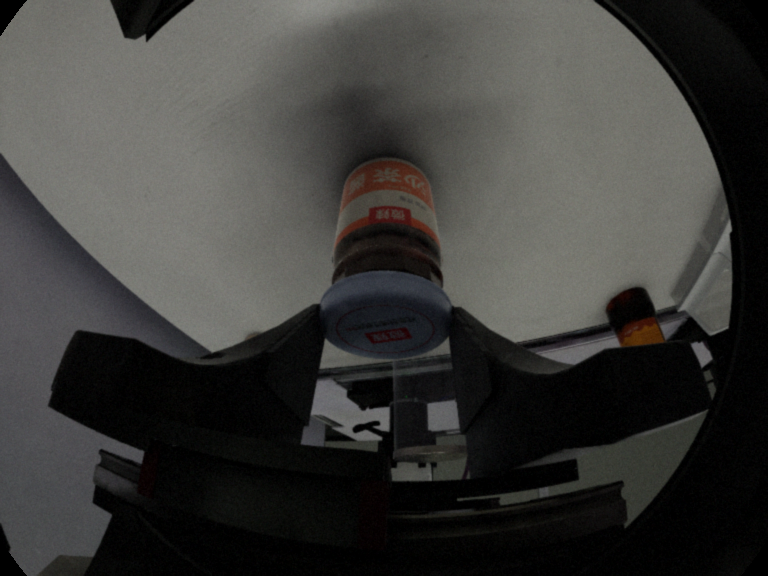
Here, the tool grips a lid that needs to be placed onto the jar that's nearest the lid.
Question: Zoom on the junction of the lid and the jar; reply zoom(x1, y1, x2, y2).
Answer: zoom(280, 190, 490, 400)
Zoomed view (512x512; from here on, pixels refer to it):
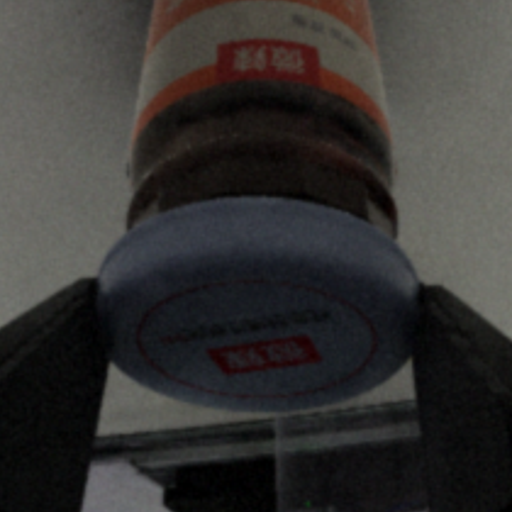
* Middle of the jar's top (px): (261, 277)
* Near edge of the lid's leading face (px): (257, 194)
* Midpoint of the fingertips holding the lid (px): (257, 276)
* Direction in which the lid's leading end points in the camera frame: [0.02, -0.80, 0.60]
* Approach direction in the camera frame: [0.01, -0.80, 0.60]
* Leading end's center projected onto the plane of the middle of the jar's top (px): (258, 260)
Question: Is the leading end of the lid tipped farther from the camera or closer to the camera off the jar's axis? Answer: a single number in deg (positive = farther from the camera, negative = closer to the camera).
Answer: 0
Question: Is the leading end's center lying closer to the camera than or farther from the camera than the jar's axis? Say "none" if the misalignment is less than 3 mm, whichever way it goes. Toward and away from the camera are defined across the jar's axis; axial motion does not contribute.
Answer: Closer
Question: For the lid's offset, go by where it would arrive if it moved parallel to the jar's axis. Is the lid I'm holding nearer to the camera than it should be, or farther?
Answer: It's nearer than it should be.
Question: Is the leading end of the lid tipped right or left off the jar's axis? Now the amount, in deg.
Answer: Right, 1°
